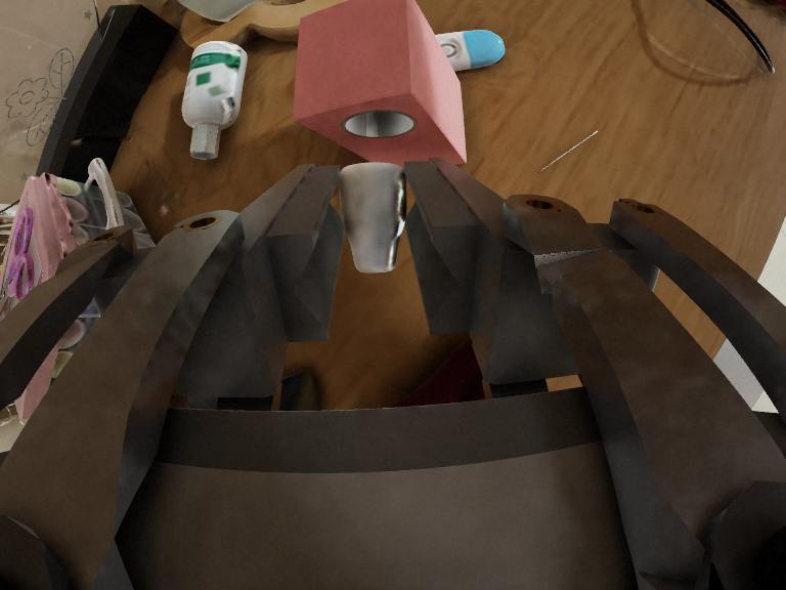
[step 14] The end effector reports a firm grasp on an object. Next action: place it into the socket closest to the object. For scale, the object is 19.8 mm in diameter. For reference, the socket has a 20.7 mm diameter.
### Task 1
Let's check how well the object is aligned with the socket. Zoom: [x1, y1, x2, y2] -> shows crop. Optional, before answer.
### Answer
[280, 60, 570, 350]
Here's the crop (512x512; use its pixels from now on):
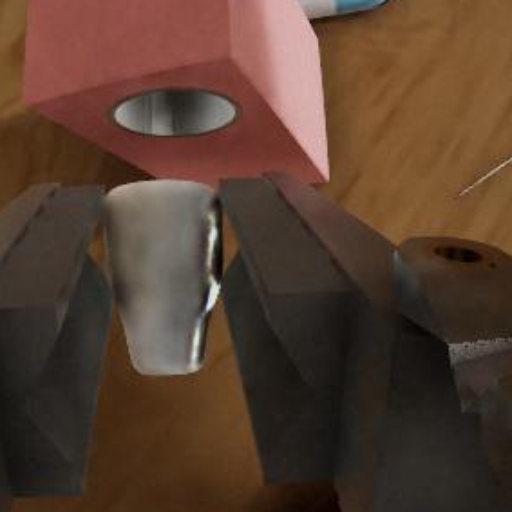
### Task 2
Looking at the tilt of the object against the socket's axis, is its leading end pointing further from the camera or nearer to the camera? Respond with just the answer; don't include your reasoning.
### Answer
nearer
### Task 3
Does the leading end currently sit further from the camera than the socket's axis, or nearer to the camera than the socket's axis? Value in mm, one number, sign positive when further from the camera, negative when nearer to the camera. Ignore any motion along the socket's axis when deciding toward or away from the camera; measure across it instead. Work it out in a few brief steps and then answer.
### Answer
Leading end at (161, 191), socket at (175, 114)
Gap along the axis ≈ 14.9 mm
Pushed straight in, it lands at (160, 109)
Its miss has a component of 5.1 px nearer to the camera
Scale that way ≈ 2.21 px/mm
Offset = 5.1 / 2.21 = 2.3 mm
=> -2.3
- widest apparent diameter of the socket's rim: 120 px
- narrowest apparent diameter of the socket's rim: 44 px
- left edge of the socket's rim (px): (115, 116)
